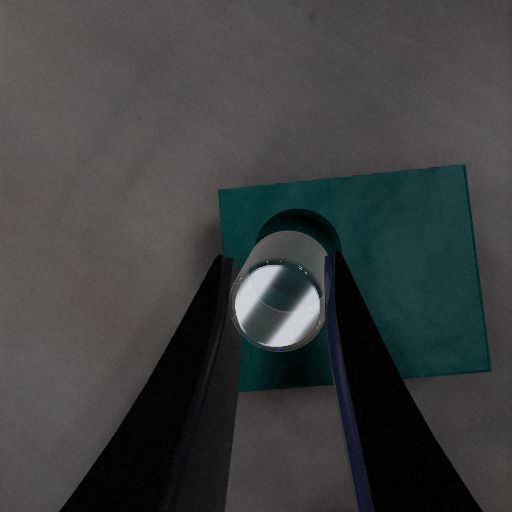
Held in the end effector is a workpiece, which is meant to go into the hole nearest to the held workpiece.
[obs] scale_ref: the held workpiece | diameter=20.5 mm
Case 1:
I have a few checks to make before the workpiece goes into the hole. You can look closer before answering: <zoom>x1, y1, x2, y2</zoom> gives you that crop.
<zoom>140, 170, 390, 420</zoom>
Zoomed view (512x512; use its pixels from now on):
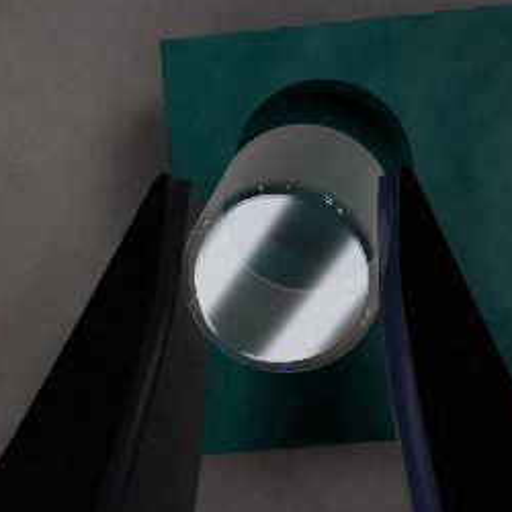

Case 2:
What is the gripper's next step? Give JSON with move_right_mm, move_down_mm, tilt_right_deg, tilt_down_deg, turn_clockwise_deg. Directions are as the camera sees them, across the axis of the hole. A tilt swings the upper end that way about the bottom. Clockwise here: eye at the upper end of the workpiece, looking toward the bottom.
{"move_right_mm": 2.2, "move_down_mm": -5.7, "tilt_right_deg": 5, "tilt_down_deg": -18, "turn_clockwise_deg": 0}
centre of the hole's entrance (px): [323, 166]
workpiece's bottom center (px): [304, 210]
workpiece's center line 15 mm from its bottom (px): [291, 249]
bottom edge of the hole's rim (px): [323, 256]
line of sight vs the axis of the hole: 5 degrees
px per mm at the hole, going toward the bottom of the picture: 8.1
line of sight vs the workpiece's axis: 16 degrees
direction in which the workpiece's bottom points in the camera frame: [0.15, -0.23, 0.96]
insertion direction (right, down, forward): [0.06, 0.08, 0.99]

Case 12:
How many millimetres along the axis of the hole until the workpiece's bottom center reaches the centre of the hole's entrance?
Unclear when looking along the axis: probably 0 to 11 mm. A side view would help.
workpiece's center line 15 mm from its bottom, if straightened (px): [304, 203]
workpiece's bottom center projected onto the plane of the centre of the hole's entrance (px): [304, 213]
